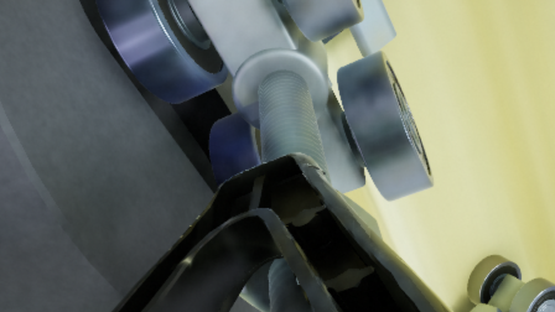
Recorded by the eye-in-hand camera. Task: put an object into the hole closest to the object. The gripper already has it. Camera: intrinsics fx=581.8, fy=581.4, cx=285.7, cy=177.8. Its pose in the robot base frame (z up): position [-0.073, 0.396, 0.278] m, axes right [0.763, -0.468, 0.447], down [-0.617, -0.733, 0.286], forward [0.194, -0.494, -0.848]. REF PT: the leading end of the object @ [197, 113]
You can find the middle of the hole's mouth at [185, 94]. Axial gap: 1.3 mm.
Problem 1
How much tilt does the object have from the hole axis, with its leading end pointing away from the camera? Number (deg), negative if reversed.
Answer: -1
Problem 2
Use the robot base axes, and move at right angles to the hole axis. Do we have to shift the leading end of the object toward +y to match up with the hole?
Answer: yes
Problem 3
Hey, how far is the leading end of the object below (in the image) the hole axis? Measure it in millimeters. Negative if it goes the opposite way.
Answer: 5.3
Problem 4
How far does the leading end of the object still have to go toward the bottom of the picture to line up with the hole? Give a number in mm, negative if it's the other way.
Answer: -5.3
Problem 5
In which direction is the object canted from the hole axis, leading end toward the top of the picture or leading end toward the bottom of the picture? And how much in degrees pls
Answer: 1 degree up
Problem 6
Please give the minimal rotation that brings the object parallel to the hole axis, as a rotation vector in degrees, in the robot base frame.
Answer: [-1, -1, 1]
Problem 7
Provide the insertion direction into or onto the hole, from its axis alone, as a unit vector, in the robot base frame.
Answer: [-0.83, 0.00, -0.56]
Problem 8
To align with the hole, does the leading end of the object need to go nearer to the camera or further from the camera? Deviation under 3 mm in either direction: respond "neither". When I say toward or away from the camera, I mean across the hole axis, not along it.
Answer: neither
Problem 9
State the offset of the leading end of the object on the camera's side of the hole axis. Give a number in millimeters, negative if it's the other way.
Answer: 1.9
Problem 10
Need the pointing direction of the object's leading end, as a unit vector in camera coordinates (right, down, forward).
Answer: [-0.89, 0.34, 0.29]
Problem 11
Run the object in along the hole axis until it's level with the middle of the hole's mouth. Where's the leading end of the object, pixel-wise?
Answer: [192, 115]
